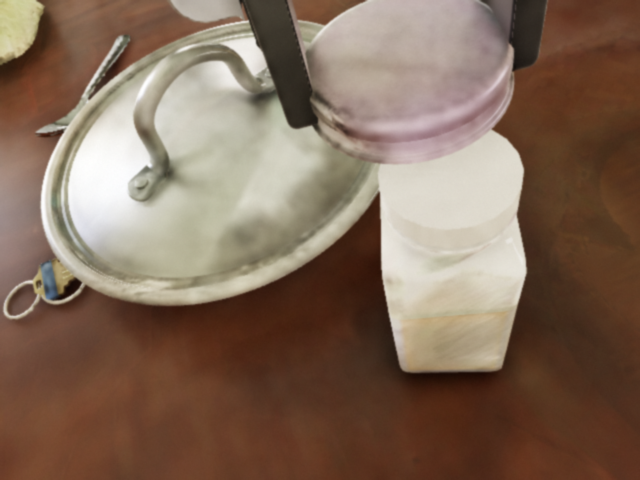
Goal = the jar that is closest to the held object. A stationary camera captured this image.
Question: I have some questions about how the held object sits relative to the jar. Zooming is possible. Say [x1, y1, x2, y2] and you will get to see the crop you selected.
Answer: [240, 0, 570, 330]
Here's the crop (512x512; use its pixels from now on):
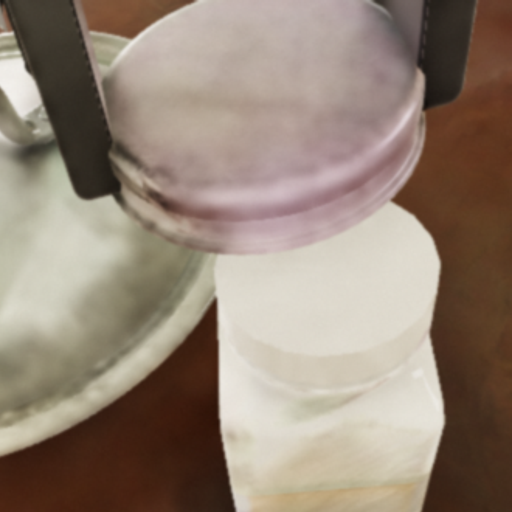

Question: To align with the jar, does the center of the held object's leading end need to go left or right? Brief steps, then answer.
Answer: Bottom at [257, 139], jar at [323, 265]
Gap along the axis ≈ 32.8 mm
Pushed straight on, it lands at [268, 286]
Its miss has a component of 55.7 px left
Scale that way ≈ 5.81 px/mm
Offset = 55.7 / 5.81 = 9.6 mm
=> Right

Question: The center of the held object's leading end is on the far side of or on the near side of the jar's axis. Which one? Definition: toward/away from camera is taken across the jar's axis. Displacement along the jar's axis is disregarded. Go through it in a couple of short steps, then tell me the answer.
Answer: Bottom at [257, 139], jar at [323, 265]
Gap along the axis ≈ 32.8 mm
Pushed straight on, it lands at [268, 286]
Its miss has a component of 17.6 px to the near side
Scale that way ≈ 4.37 px/mm
Offset = 17.6 / 4.37 = 4.0 mm
=> Near side

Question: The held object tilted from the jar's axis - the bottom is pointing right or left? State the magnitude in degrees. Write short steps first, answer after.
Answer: Bottom at [257, 139]
10 mm back along its center line: [252, 81]
If it were straight, that would be at [253, 79]
The difference has a component of 1.4 px left
At about 7.68 px/mm, that's 1.4 / 7.68 = 0.2 mm
Its back end leans asin(0.2 / 10) = 1° that way, so its bottom points right
=> Right, 1°

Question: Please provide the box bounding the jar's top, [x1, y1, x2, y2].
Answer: [214, 188, 439, 355]

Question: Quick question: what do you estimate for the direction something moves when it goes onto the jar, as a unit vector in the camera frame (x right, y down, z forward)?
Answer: [0.19, 0.55, 0.81]

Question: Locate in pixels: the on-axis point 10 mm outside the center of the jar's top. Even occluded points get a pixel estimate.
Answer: [324, 226]
